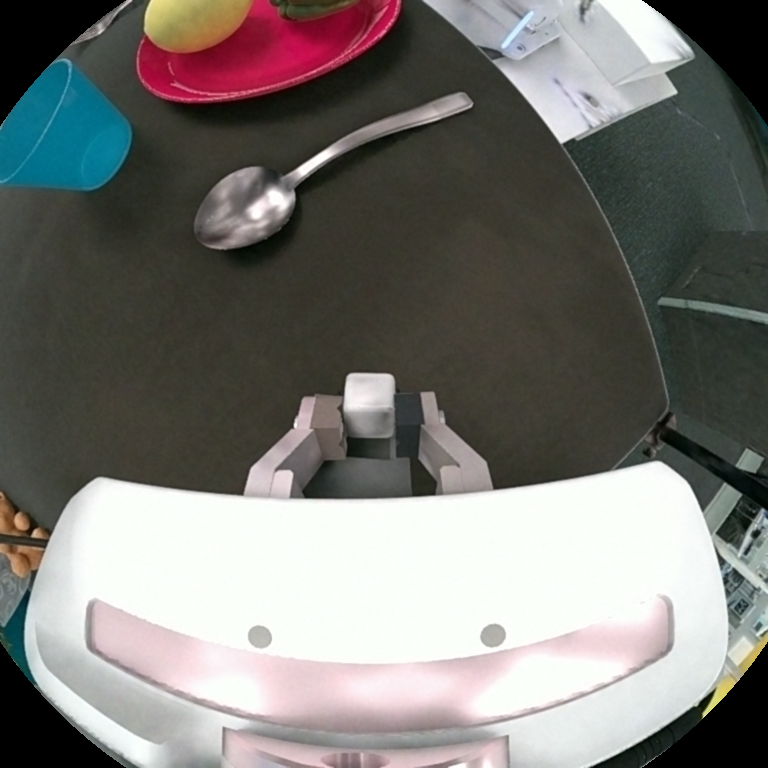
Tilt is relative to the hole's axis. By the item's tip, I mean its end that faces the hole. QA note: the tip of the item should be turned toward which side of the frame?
Left
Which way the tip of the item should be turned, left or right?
It should be turned to the left.
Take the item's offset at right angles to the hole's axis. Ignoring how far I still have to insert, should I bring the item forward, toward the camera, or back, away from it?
I should bring it forward.
